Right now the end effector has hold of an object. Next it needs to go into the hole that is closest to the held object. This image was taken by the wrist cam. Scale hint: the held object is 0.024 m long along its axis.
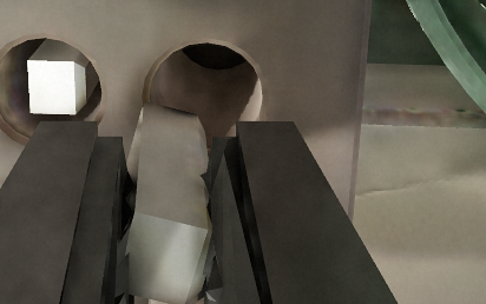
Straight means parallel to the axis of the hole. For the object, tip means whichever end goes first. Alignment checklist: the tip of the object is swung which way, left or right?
left
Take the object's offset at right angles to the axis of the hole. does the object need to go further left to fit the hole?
no
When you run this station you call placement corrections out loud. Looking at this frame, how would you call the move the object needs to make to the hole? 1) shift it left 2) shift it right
2
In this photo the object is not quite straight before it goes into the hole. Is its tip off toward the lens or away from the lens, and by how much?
Away from the lens, 3°
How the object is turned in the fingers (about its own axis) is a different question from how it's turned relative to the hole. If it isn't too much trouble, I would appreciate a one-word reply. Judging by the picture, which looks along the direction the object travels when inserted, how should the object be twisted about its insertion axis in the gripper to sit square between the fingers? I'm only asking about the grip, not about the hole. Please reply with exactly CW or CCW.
CCW
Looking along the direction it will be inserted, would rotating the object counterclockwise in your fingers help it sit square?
Yes
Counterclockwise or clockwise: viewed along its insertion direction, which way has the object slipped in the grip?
It has slipped clockwise in the grip.
